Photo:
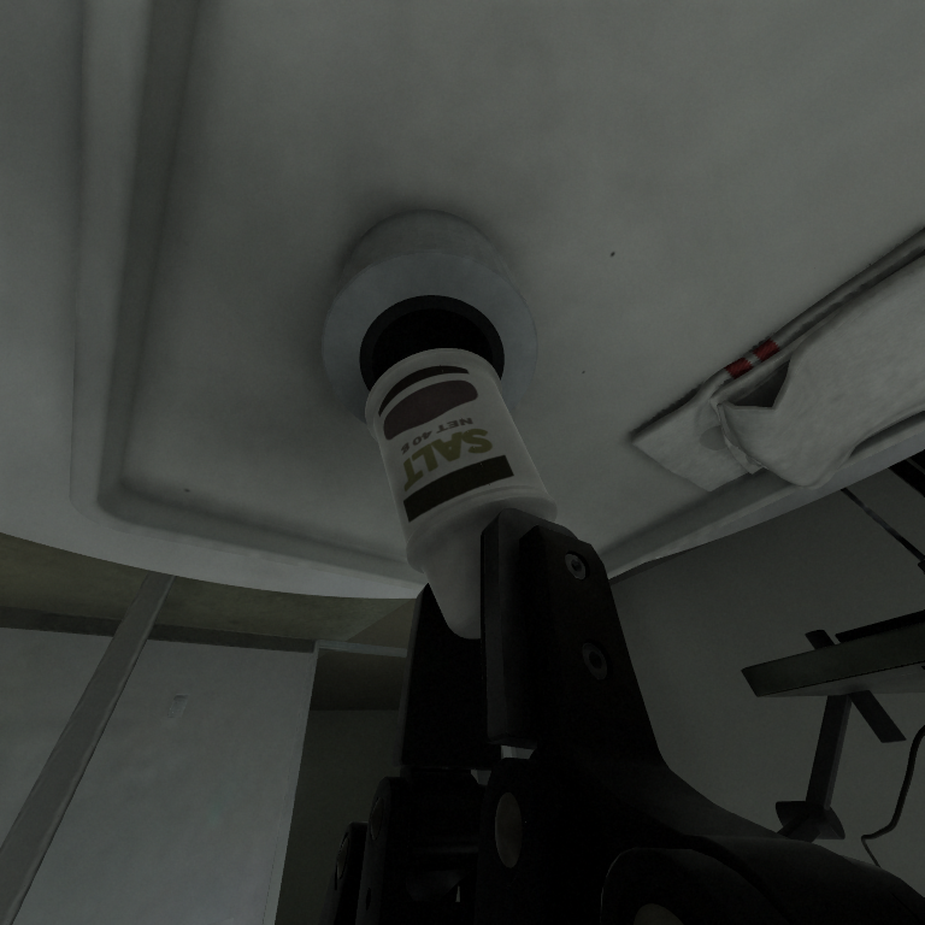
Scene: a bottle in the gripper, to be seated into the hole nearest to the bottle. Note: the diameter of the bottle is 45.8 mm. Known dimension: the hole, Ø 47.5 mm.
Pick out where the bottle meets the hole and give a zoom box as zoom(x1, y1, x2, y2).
zoom(150, 200, 540, 590)
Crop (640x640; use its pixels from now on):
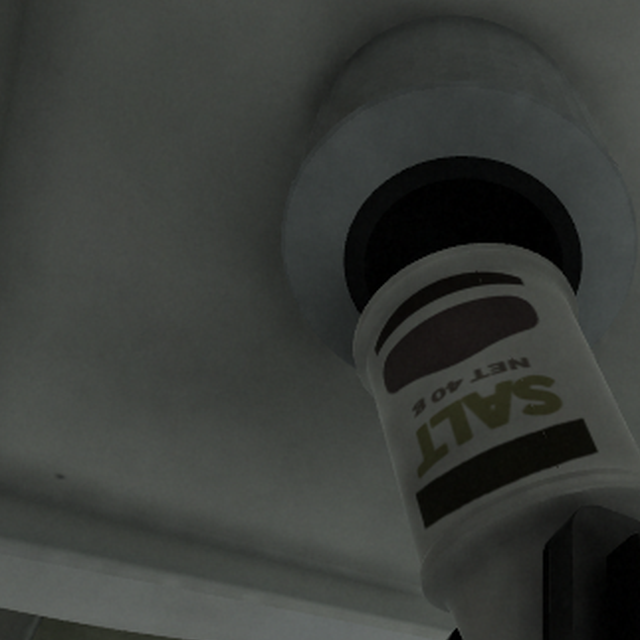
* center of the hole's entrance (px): [465, 277]
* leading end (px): [468, 339]
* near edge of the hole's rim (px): [458, 178]
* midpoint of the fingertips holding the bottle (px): [556, 593]
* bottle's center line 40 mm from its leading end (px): [530, 505]
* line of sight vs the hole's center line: 32°
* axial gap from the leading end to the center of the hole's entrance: 28.3 mm
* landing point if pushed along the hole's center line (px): [463, 264]
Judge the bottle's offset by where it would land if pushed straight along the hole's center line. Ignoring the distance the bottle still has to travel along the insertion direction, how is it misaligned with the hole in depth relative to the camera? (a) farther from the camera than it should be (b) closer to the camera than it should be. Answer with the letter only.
b
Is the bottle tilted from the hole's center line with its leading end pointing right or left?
left
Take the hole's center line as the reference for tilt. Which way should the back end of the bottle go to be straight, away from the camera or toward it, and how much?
Toward the camera, 6 degrees.
